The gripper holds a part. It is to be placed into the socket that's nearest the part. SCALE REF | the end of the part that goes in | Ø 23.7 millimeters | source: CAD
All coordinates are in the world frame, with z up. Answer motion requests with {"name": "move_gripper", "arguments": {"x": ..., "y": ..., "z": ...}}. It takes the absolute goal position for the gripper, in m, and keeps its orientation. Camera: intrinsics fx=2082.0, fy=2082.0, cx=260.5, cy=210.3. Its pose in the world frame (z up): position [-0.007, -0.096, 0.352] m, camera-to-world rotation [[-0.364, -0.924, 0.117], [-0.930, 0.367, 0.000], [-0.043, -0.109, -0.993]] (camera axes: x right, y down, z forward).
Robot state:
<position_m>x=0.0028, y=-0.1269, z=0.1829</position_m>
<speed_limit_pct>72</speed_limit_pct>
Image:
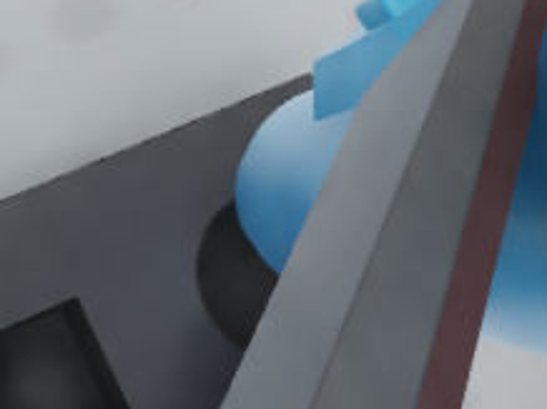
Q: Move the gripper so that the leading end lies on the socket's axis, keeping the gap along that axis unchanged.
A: {"name": "move_gripper", "arguments": {"x": -0.0065, "y": -0.1205, "z": 0.1854}}
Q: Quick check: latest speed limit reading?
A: 72%
